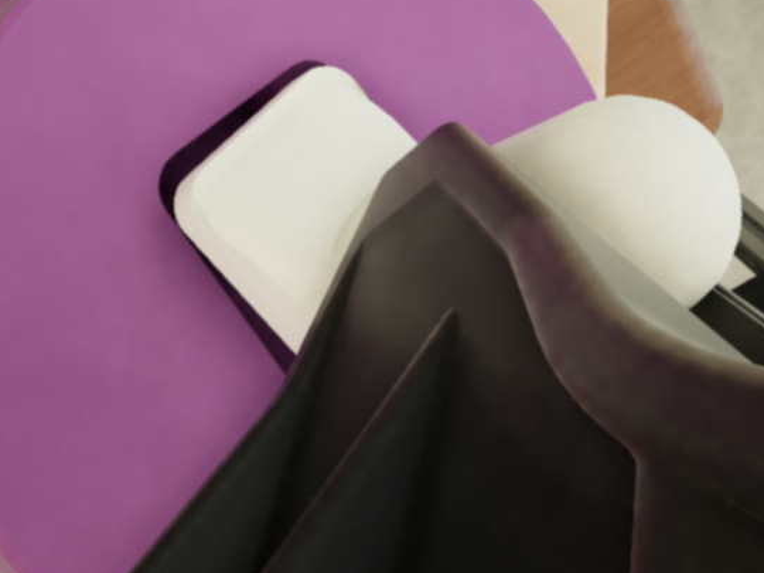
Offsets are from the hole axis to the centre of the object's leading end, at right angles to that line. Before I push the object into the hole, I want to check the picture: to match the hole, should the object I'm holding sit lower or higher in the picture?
higher
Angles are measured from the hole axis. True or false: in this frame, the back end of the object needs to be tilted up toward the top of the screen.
False
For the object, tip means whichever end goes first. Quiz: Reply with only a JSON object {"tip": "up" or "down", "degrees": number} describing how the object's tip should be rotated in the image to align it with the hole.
{"tip": "up", "degrees": 8}
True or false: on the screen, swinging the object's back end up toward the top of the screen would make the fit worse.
True
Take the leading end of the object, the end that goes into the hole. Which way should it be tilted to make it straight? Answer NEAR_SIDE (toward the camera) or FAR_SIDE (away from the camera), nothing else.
NEAR_SIDE
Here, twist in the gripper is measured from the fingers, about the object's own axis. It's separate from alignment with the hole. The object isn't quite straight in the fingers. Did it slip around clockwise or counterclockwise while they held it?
It slipped around clockwise, 22 degrees.
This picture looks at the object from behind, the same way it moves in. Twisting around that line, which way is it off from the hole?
Counterclockwise.
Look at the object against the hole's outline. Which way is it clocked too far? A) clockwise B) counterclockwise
B
